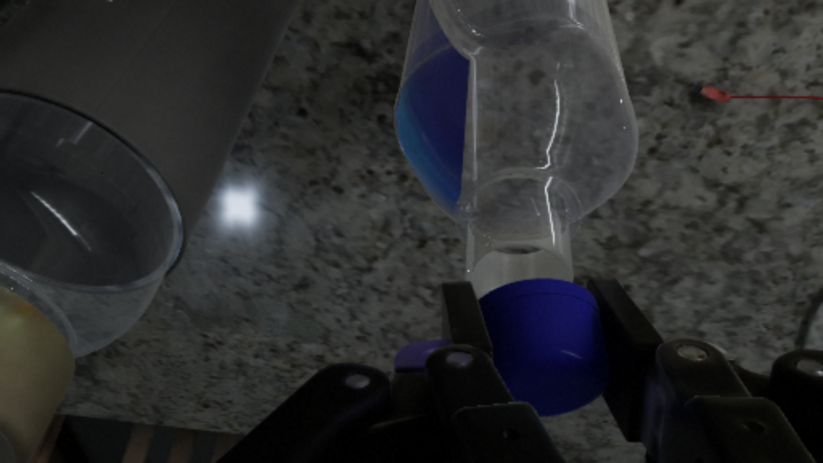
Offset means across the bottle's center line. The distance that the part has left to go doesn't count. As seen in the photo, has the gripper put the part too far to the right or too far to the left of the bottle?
It has put it too far to the right.

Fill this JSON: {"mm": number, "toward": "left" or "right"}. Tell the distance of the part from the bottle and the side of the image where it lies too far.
{"mm": 3, "toward": "right"}

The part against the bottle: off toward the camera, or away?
away

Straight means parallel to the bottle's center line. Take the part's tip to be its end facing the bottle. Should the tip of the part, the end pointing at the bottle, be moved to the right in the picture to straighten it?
Yes

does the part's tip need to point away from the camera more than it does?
yes
